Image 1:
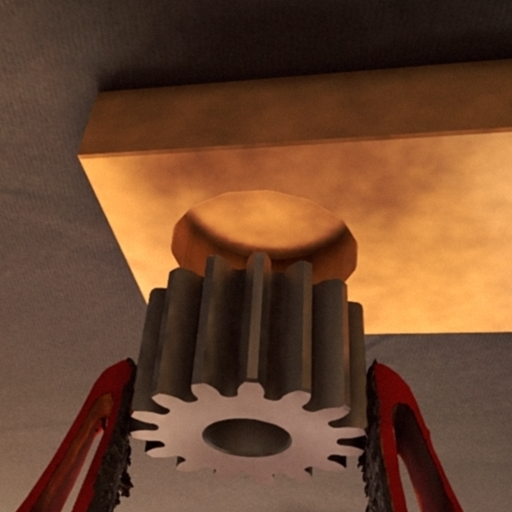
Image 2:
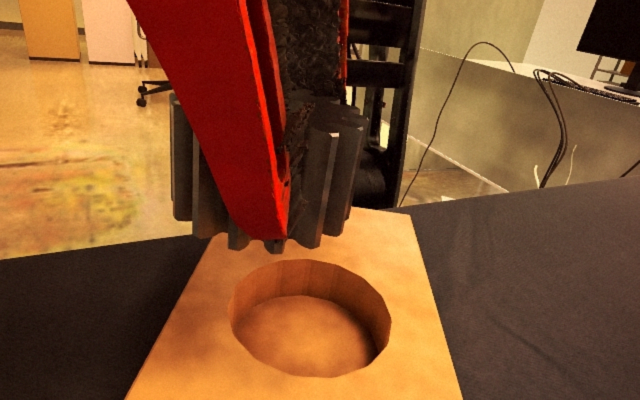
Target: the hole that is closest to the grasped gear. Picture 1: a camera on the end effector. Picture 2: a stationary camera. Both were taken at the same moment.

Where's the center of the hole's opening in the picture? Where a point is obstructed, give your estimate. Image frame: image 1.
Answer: [263, 253]
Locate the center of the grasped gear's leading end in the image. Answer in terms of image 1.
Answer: [254, 316]
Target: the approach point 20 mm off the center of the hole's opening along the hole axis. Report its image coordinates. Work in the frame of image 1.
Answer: [256, 325]
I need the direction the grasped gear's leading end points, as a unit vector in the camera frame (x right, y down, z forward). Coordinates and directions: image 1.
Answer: [0.07, -0.76, 0.64]
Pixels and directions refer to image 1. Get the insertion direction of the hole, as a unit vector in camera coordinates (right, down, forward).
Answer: [0.10, -0.76, 0.65]
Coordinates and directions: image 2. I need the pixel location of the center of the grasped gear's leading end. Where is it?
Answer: [262, 205]
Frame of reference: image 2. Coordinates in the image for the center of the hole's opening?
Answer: [311, 308]
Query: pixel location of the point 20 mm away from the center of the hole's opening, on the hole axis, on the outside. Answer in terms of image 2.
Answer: [321, 247]
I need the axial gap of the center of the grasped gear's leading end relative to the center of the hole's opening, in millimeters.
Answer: 27.9 mm
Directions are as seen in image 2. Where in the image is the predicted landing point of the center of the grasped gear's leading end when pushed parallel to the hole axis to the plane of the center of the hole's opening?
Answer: [256, 292]
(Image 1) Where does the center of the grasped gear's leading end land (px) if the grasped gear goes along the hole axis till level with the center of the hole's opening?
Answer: [265, 209]
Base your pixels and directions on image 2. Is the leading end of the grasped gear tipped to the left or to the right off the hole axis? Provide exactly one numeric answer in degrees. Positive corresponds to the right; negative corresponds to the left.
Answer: -1
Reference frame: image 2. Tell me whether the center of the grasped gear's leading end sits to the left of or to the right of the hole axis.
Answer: left
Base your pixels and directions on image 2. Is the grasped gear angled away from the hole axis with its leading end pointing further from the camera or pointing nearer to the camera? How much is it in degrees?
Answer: nearer, 1°
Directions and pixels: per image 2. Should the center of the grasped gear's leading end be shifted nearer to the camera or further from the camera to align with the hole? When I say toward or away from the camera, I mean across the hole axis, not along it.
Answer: nearer
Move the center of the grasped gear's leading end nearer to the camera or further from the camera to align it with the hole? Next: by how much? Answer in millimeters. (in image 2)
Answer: nearer, 3.7 mm
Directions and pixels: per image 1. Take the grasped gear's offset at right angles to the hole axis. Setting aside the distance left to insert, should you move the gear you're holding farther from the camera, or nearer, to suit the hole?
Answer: Farther
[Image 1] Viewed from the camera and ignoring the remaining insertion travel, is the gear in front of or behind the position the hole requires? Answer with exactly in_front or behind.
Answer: in_front
